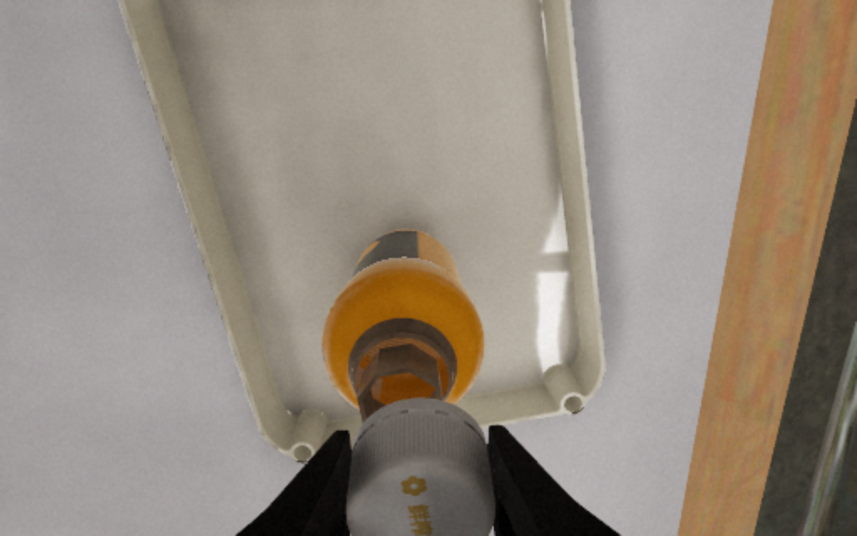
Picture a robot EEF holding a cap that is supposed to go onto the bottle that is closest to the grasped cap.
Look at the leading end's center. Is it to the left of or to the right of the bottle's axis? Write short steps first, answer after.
Leading end at [419, 451], bottle at [401, 407]
Gap along the axis ≈ 28.1 mm
Pushed straight on, it lands at [418, 389]
Its miss has a component of 17.0 px right
Scale that way ≈ 3.48 px/mm
Offset = 17.0 / 3.48 = 4.9 mm
Answer: right
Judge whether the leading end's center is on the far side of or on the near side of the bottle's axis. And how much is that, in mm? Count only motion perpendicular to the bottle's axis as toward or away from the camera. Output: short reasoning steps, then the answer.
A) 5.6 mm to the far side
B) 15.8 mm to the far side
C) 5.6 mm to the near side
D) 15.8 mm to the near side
Leading end at [419, 451], bottle at [401, 407]
Gap along the axis ≈ 28.1 mm
Pushed straight on, it lands at [418, 389]
Its miss has a component of 17.2 px to the near side
Scale that way ≈ 3.09 px/mm
Offset = 17.2 / 3.09 = 5.6 mm
Answer: C
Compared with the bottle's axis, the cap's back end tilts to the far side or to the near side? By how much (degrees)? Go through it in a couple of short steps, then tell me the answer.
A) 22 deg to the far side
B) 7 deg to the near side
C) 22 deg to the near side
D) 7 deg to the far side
If it were straight, the cap would be seen about 36° from end-on
It's seen about 43° from end-on
Its back end leans 43 - 36 = 7° to the far side, so its leading end points to the near side
Answer: D
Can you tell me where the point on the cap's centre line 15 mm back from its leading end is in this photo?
[420, 504]
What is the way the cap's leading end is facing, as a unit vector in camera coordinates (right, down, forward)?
[-0.03, -0.39, 0.92]
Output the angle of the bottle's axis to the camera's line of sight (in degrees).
32 deg
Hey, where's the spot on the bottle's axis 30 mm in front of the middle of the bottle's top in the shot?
[398, 477]
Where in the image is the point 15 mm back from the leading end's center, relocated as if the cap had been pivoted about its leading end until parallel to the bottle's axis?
[420, 497]
